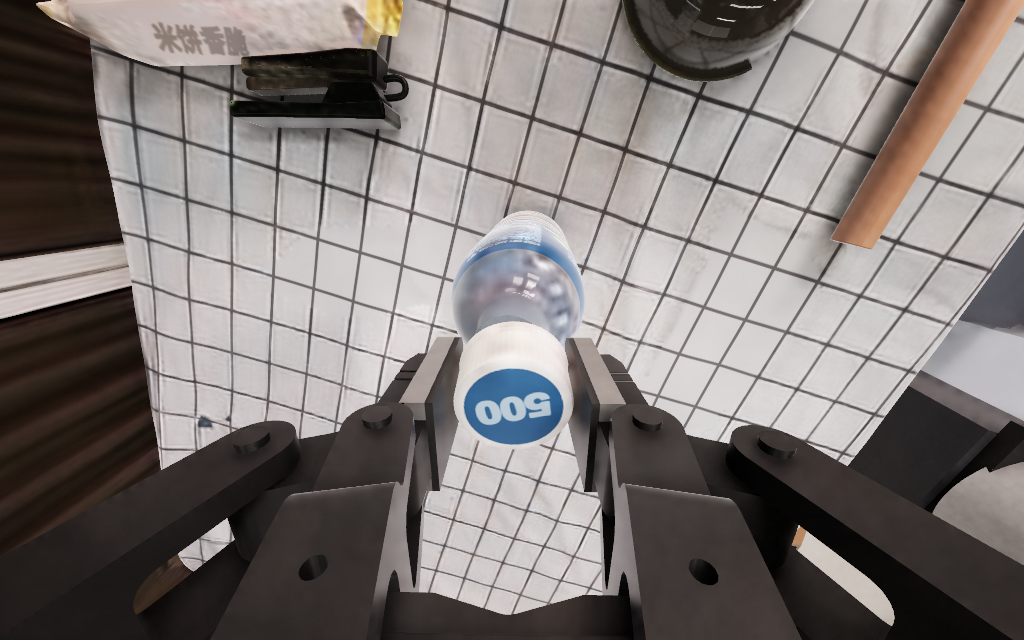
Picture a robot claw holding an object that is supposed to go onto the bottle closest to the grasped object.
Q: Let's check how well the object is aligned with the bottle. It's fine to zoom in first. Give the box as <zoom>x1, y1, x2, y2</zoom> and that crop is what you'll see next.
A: <zoom>430, 280, 620, 470</zoom>
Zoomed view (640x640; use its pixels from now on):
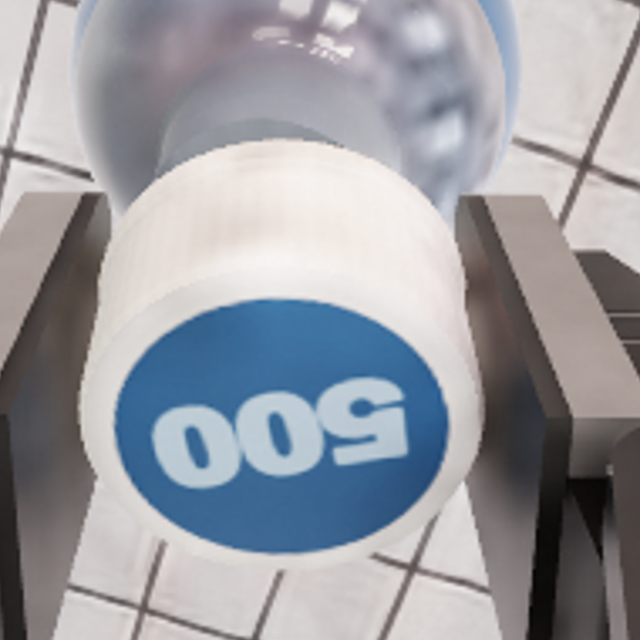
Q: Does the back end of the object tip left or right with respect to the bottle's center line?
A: right
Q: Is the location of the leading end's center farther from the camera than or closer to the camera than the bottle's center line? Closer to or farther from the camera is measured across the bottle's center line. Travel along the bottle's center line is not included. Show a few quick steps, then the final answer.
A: Leading end at (282, 297), bottle at (263, 234)
Gap along the axis ≈ 18.4 mm
Pushed straight on, it lands at (294, 209)
Its miss has a component of 30.5 px closer to the camera
Scale that way ≈ 8.98 px/mm
Offset = 30.5 / 8.98 = 3.4 mm
Final answer: closer
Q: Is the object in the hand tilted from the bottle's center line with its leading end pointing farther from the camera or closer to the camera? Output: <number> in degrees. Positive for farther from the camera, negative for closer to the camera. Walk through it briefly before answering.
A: If it were straight, the object would be seen about 29° from end-on
It's seen about 36° from end-on
Its back end leans 36 - 29 = 7° farther from the camera, so its leading end points closer to the camera
Final answer: -7
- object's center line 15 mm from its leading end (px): (281, 415)
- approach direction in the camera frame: [0.07, -0.36, 0.93]
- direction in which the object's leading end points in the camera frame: [0.01, -0.47, 0.88]
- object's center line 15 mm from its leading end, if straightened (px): (268, 394)
